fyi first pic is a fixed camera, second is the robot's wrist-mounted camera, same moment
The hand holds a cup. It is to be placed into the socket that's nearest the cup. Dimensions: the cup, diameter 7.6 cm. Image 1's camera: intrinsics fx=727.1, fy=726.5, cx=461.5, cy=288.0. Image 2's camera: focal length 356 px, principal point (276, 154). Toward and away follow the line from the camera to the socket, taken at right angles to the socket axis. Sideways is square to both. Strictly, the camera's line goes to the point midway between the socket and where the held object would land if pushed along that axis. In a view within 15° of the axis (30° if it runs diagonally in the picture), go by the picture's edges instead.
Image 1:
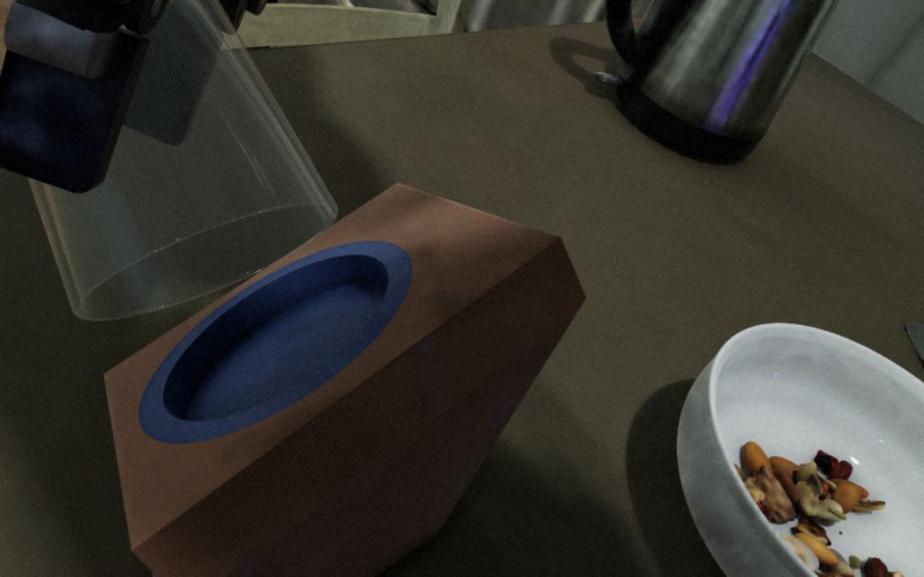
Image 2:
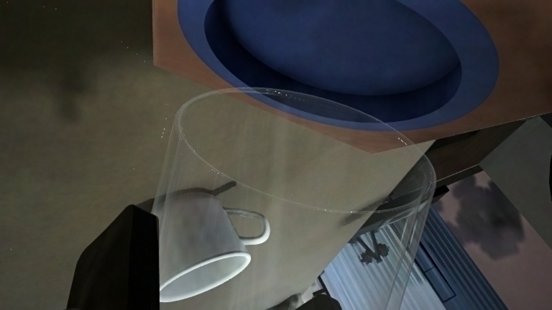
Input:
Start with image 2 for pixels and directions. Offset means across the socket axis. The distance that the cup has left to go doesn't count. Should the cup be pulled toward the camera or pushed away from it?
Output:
pulled
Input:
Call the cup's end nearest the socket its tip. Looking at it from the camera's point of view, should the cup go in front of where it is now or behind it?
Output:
front
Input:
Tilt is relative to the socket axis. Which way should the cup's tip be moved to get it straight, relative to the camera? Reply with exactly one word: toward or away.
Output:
toward
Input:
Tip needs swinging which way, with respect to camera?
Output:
Toward the camera.
